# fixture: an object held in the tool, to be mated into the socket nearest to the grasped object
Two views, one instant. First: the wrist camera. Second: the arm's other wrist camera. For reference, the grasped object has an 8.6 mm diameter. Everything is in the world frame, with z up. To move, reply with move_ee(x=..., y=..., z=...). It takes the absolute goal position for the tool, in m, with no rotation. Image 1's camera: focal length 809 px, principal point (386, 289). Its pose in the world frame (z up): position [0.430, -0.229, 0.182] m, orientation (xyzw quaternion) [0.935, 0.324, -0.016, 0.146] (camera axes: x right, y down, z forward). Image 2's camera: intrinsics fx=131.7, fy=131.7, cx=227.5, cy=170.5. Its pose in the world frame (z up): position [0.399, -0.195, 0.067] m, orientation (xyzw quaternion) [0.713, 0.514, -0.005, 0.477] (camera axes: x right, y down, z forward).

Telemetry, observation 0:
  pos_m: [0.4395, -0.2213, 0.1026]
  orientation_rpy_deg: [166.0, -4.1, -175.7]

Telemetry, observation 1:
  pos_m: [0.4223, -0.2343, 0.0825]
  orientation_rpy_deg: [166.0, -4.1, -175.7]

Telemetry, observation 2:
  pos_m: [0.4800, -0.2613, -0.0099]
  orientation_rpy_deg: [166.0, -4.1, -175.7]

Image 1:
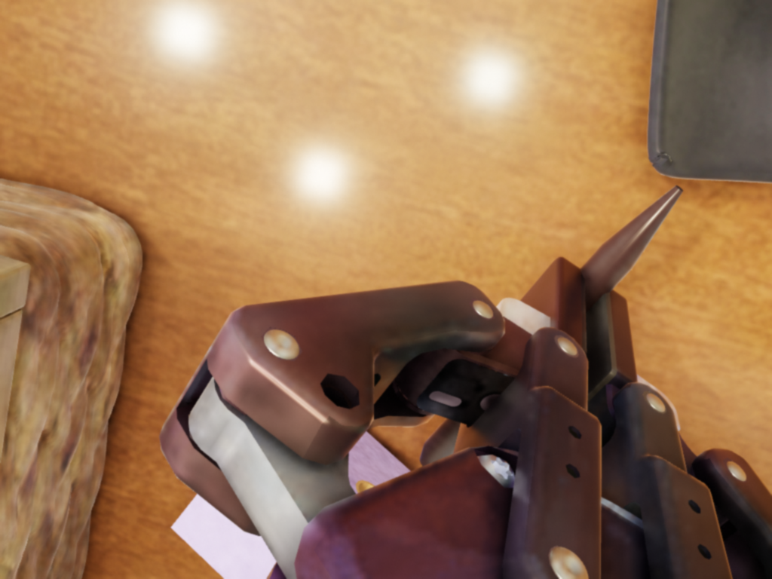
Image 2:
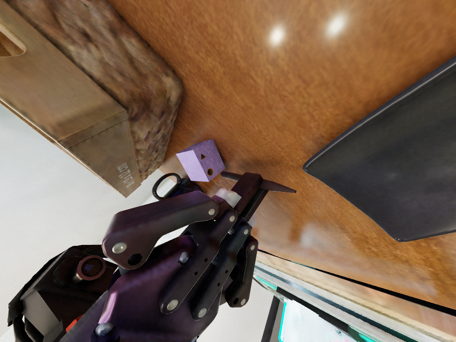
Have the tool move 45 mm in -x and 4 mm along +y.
move_ee(x=0.4350, y=-0.2573, z=-0.0099)
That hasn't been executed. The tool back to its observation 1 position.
move_ee(x=0.4223, y=-0.2343, z=0.0825)
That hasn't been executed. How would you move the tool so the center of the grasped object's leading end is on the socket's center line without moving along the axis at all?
move_ee(x=0.4737, y=-0.2613, z=-0.0067)
